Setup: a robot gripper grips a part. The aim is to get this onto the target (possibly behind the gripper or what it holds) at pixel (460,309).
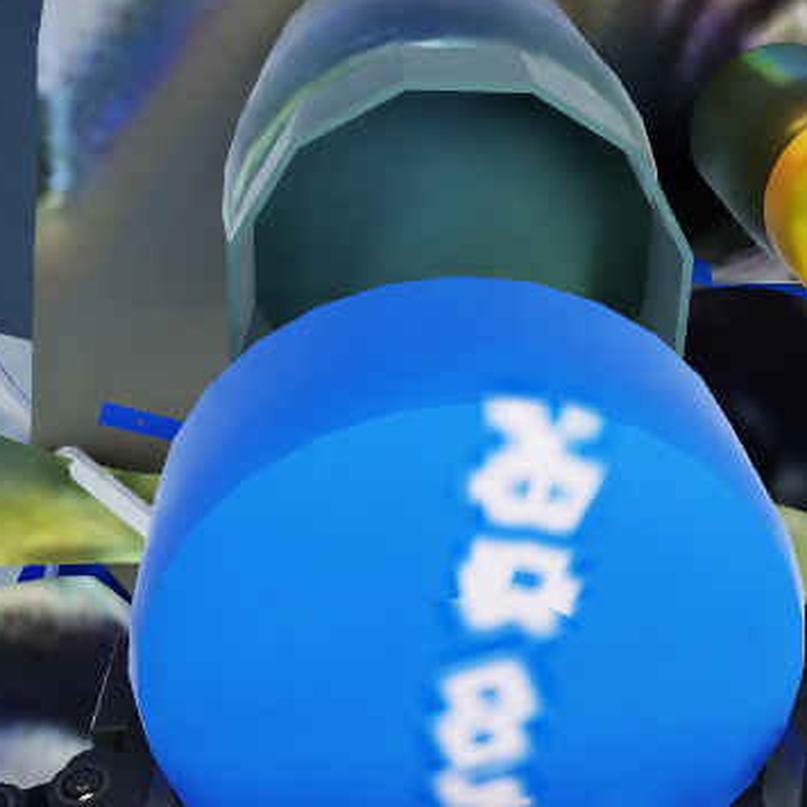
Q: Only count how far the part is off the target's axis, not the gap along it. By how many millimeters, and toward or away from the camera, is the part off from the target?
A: 18.2 mm away from the camera.

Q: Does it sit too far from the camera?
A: Yes.

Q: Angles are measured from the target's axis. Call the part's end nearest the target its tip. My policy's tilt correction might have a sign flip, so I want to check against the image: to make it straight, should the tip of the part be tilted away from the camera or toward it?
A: The tip should be tilted away from the camera.

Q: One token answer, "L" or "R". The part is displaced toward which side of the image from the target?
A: L
